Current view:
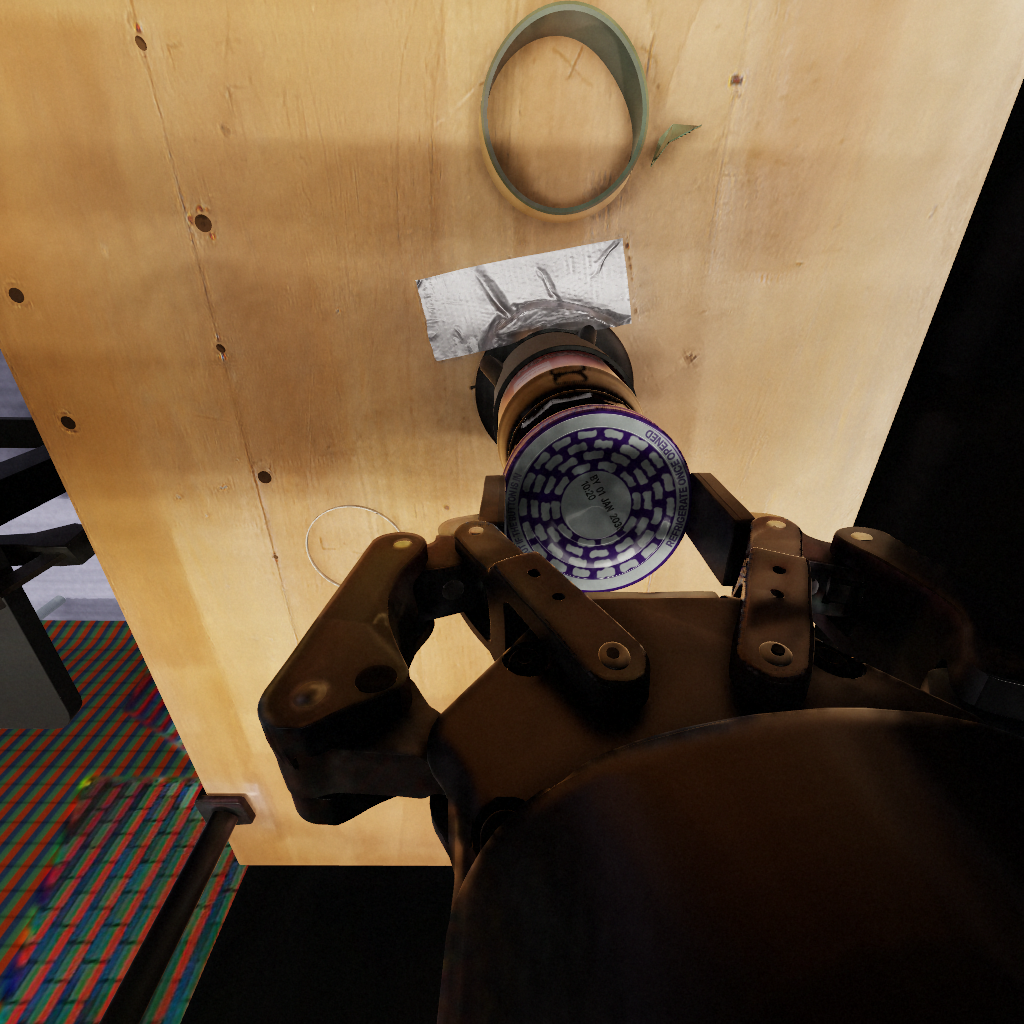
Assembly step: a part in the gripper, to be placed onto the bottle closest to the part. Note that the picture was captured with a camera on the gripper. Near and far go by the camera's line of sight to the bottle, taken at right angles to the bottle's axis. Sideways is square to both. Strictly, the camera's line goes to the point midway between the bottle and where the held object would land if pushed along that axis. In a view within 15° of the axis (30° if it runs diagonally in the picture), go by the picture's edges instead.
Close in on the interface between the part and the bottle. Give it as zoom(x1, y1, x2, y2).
zoom(450, 320, 760, 630)
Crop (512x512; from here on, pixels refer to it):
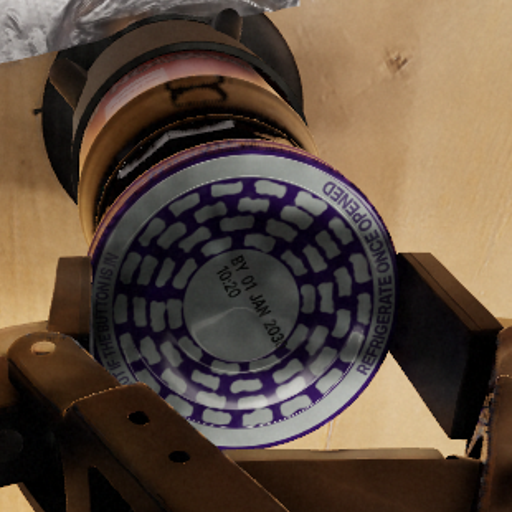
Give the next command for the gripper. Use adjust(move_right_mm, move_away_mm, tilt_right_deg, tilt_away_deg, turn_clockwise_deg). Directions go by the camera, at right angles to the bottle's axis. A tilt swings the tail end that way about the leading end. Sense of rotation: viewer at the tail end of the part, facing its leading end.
adjust(-0.2, 1.5, -4, 10, 0)
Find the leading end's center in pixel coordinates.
[235, 297]
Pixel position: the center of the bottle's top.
[217, 245]
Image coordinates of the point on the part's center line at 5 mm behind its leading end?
[239, 303]
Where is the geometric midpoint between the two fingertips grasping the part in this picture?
[233, 286]
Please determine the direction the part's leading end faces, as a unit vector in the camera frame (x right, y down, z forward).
[-0.01, -0.30, 0.96]
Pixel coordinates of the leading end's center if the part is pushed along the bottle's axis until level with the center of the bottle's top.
[215, 239]
